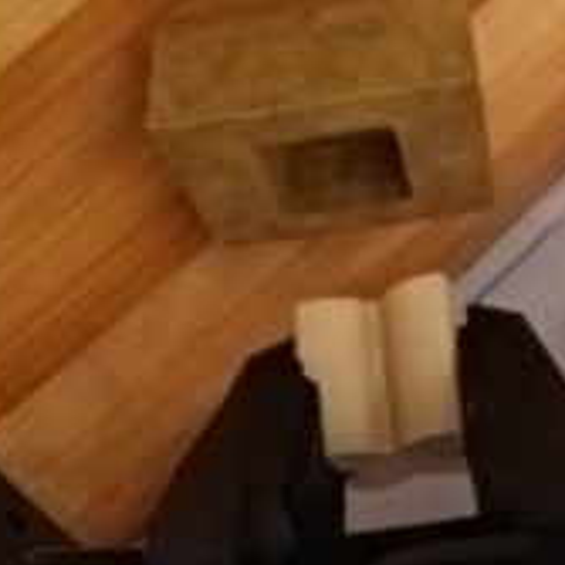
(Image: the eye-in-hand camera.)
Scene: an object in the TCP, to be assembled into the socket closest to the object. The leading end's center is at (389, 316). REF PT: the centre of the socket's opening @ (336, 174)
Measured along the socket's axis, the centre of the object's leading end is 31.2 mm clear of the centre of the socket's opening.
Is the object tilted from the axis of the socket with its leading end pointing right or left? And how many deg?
left, 1°
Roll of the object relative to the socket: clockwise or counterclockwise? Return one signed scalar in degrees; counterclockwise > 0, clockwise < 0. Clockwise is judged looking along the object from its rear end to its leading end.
9
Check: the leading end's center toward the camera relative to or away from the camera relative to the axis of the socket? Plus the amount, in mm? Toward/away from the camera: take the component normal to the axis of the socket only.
toward, 4 mm
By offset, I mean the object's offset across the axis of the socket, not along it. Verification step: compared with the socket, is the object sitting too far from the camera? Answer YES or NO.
NO
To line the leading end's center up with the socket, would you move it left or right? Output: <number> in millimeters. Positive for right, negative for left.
-7
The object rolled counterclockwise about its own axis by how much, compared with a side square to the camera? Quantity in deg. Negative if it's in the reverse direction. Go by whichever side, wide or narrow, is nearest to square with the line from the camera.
16
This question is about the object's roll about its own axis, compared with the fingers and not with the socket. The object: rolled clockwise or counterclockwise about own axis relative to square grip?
counterclockwise
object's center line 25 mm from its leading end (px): (405, 462)
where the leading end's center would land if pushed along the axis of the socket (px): (374, 159)
